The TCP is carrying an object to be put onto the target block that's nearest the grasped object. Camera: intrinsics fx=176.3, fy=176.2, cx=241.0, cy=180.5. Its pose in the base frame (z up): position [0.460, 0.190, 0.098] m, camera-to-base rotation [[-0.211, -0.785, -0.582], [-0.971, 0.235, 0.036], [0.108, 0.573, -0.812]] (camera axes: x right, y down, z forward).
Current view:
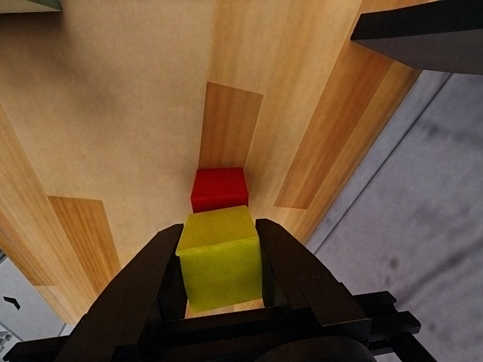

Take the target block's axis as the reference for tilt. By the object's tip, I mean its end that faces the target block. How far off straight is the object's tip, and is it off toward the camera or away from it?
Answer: 18.4°, away from the camera

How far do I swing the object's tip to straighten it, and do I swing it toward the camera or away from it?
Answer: 18.4°, toward the camera

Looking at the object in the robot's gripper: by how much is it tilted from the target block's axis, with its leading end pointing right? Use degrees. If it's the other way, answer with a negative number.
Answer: -1.0

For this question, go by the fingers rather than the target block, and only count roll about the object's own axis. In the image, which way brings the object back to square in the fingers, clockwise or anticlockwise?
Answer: clockwise

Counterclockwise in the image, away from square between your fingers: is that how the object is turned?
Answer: Yes

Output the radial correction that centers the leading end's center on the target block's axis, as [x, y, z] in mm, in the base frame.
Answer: [4.3, -1.1, 0.0]

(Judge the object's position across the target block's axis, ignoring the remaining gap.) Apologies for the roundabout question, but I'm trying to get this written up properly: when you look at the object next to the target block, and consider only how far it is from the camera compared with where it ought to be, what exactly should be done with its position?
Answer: Move it closer to the camera

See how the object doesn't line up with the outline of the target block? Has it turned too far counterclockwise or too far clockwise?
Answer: counterclockwise

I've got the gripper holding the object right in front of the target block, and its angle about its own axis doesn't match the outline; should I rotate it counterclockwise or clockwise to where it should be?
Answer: Rotate it 5.3° clockwise.

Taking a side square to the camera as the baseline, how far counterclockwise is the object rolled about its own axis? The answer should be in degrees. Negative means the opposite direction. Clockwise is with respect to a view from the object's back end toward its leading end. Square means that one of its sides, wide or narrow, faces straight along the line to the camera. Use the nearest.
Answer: 6.1

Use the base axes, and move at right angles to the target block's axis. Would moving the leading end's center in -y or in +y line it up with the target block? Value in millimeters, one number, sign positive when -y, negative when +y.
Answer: 1.1

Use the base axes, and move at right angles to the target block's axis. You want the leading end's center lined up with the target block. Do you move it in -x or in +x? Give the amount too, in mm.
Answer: 4.3 mm +x

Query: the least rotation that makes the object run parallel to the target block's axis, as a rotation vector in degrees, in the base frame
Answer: [-6, -18, 0]

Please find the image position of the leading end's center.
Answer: [221, 233]

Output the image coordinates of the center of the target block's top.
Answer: [221, 217]

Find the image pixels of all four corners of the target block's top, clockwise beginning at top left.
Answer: [189, 198], [249, 194], [247, 232], [197, 236]

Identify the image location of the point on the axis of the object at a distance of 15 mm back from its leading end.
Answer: [222, 252]

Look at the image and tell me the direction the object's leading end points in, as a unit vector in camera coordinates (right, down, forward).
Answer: [-0.13, -0.28, 0.95]

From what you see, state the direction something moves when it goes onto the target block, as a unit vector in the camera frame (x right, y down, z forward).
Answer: [-0.11, -0.57, 0.81]

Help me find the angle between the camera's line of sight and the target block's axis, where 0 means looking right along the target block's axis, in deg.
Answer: 46.5

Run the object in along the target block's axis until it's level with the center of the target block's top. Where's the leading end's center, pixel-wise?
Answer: [221, 222]

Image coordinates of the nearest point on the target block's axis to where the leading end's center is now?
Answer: [221, 228]
